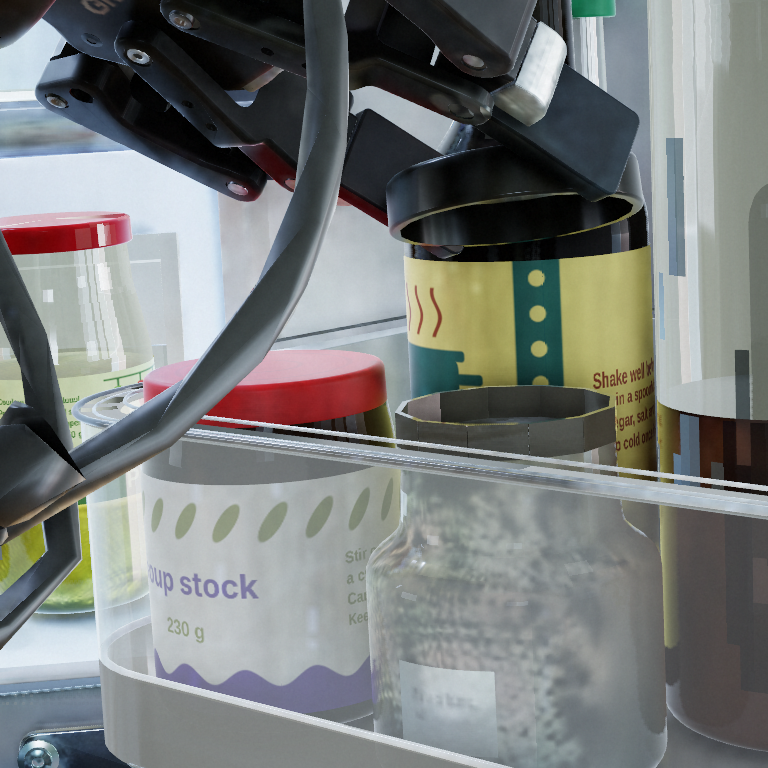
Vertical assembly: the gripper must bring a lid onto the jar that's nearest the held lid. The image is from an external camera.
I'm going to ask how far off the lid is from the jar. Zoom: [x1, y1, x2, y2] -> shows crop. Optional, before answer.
[340, 80, 730, 470]
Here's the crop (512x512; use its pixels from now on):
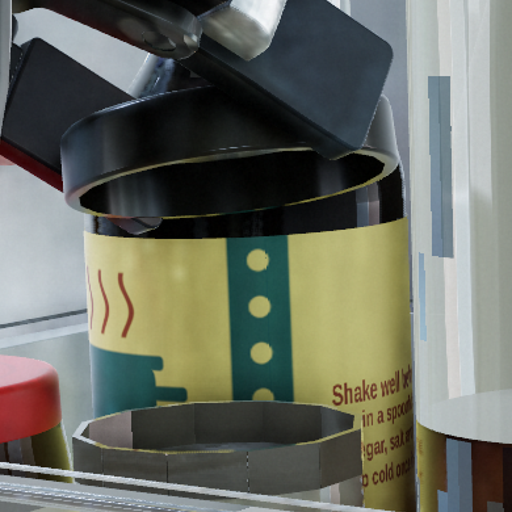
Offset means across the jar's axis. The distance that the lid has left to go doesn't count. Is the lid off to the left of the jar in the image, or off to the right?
It's off to the right.
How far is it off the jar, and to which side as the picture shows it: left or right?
4 mm to the right
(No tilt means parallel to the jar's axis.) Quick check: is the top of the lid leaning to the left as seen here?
Yes.
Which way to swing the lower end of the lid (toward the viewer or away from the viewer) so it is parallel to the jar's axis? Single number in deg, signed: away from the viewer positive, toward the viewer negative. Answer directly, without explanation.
16
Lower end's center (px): (231, 185)
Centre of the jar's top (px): (218, 424)
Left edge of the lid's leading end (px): (64, 204)
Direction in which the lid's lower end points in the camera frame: [0.10, 0.99, -0.11]
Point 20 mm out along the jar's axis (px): (214, 313)
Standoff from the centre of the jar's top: 43 mm
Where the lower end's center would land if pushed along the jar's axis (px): (239, 423)
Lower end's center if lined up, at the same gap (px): (210, 186)
